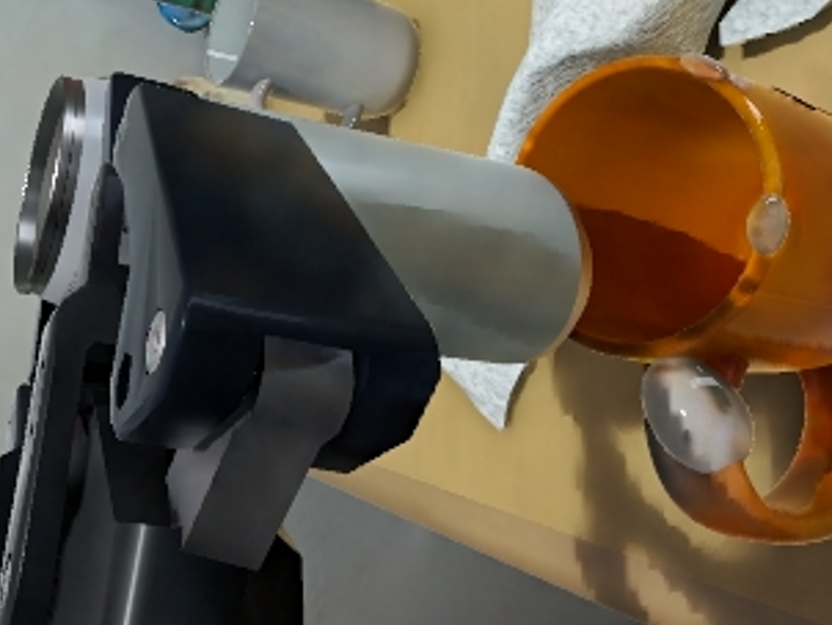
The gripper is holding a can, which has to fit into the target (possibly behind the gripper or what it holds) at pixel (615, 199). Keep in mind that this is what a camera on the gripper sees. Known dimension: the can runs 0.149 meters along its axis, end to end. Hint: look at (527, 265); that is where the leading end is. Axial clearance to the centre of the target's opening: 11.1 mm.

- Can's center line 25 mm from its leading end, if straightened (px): (458, 251)
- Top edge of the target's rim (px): (639, 64)
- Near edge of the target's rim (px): (761, 221)
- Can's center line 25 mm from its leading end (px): (459, 253)
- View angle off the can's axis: 46 degrees
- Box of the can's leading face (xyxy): [472, 188, 596, 348]
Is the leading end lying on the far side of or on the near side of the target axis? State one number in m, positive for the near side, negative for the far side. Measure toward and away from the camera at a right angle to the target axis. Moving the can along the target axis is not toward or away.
-0.0154
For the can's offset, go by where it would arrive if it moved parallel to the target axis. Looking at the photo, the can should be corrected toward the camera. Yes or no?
Yes
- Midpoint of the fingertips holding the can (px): (115, 175)
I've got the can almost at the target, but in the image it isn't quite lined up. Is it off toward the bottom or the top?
bottom
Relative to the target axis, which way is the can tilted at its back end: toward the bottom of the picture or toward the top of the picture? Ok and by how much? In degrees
1 degree down
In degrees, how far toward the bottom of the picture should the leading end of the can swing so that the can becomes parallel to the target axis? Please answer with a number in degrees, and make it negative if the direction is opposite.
1
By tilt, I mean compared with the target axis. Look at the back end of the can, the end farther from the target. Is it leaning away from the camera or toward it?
Toward it
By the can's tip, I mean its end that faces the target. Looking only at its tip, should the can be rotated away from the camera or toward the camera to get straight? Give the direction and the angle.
Toward the camera, 2°
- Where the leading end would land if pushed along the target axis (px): (557, 271)
